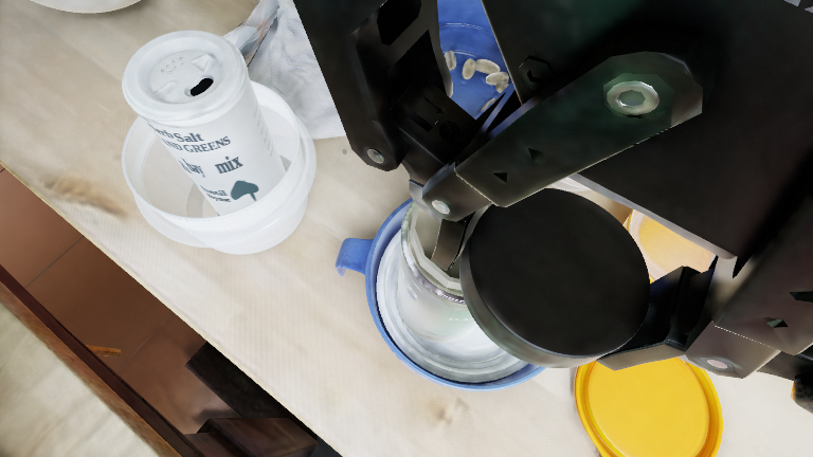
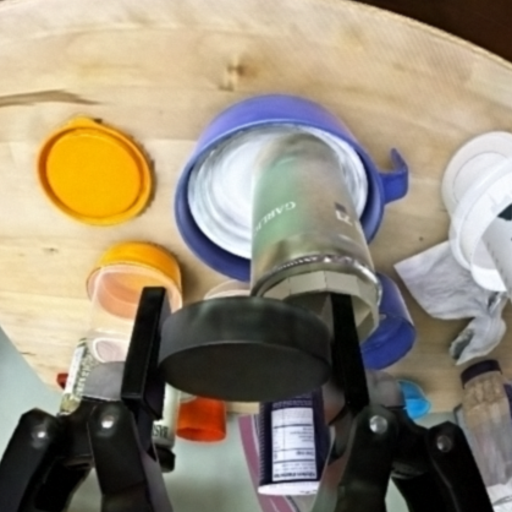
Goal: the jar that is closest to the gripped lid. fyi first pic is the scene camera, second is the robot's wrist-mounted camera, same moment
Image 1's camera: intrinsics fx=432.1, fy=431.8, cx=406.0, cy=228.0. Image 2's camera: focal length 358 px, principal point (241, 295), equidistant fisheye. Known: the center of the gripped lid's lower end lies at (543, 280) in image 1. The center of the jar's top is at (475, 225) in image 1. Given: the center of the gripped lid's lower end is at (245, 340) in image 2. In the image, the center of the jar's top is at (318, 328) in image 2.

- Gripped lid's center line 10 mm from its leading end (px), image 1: (557, 267)
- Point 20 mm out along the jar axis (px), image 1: (488, 197)
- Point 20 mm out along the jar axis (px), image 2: (324, 380)
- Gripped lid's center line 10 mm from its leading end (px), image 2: (244, 371)
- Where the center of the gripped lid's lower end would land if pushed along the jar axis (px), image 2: (246, 307)
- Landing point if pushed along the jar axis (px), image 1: (530, 291)
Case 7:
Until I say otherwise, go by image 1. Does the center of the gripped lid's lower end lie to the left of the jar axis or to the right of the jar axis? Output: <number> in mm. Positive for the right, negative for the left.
16.2
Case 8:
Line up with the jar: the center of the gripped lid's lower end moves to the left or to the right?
Left
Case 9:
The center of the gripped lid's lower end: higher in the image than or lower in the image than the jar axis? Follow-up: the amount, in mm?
Lower, 23.0 mm
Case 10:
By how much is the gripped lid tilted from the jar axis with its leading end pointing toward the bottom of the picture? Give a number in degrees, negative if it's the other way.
5
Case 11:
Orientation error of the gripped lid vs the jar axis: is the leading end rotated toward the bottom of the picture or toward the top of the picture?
Down
